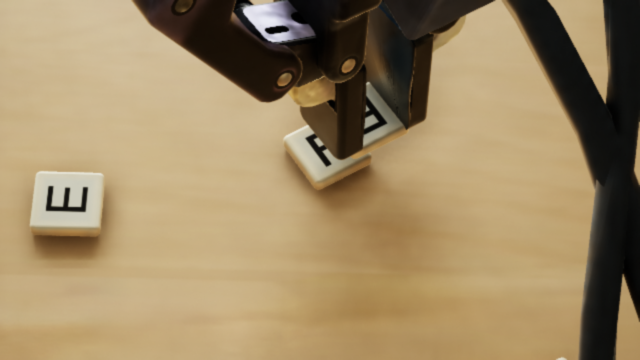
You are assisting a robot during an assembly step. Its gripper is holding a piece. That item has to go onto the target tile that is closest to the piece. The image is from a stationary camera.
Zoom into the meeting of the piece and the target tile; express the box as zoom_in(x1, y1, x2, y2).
zoom_in(240, 0, 470, 230)
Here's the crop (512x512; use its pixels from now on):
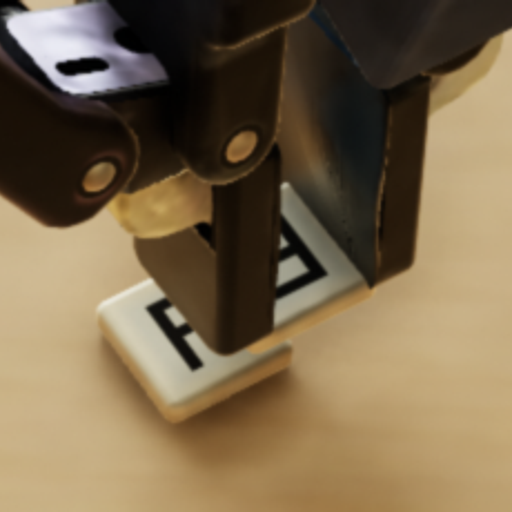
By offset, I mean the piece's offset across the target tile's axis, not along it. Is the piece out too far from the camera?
Yes
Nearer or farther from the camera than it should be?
farther
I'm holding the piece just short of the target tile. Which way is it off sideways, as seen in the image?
Right.
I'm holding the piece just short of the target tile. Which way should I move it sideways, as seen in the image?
Left.
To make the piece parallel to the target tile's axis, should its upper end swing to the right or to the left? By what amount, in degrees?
0°
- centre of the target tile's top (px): (195, 325)
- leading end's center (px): (274, 275)
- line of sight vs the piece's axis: 35°
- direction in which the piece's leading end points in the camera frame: [-0.04, 0.54, 0.84]
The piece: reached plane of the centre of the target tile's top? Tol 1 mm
no
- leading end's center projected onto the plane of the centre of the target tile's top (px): (270, 306)
